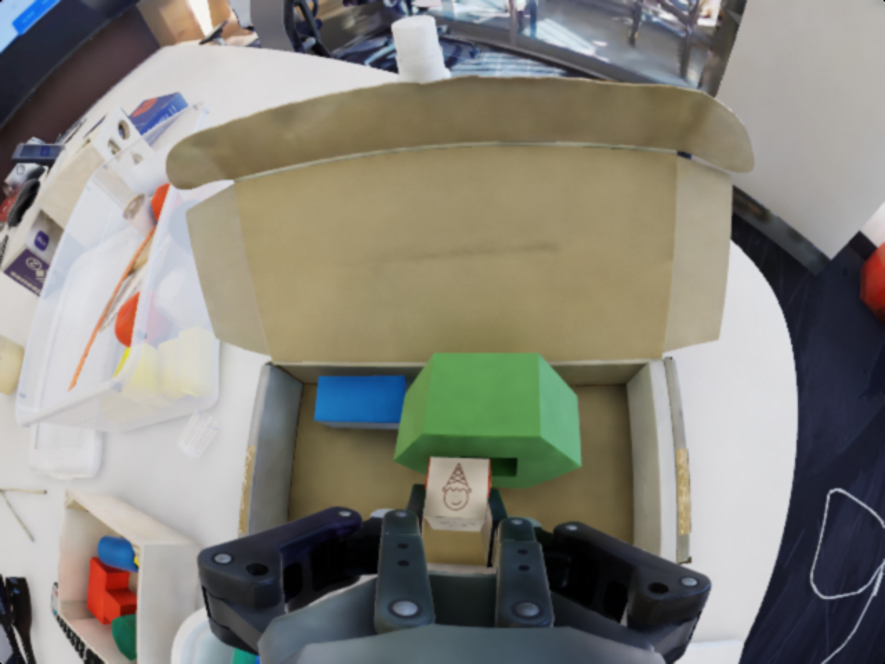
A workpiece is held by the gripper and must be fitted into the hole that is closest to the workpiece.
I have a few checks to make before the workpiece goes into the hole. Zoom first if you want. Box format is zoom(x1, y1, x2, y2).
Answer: zoom(350, 370, 580, 600)
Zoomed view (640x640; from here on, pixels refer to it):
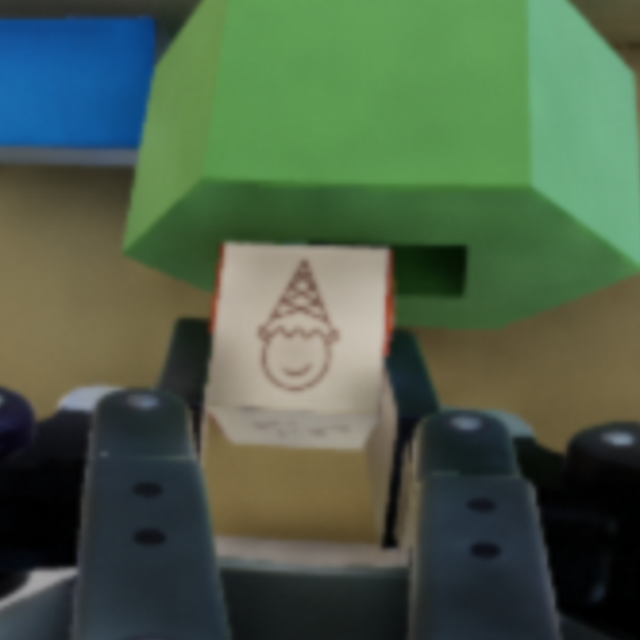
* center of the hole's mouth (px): (378, 271)
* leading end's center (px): (312, 276)
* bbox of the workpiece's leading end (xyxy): [220, 241, 394, 305]
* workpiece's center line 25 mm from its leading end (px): (301, 415)
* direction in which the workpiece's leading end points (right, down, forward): [0.10, -0.75, 0.65]
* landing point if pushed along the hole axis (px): (314, 263)
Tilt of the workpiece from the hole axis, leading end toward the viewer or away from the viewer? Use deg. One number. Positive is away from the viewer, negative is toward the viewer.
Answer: 4
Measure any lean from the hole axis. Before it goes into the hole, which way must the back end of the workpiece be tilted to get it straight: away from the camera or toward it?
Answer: The back end must be tilted 4° away from the camera.
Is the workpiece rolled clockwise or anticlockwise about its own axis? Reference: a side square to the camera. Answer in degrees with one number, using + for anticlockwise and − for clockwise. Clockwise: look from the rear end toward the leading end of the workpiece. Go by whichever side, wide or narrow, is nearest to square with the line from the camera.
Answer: 6
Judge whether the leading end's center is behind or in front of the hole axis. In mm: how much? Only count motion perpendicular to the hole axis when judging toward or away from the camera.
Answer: Unclear from this view: probably between 7 mm in front and 3 mm behind. I'd look again from closer, or from another side.
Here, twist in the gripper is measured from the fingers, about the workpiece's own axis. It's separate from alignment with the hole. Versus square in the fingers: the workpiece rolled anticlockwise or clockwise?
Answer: anticlockwise
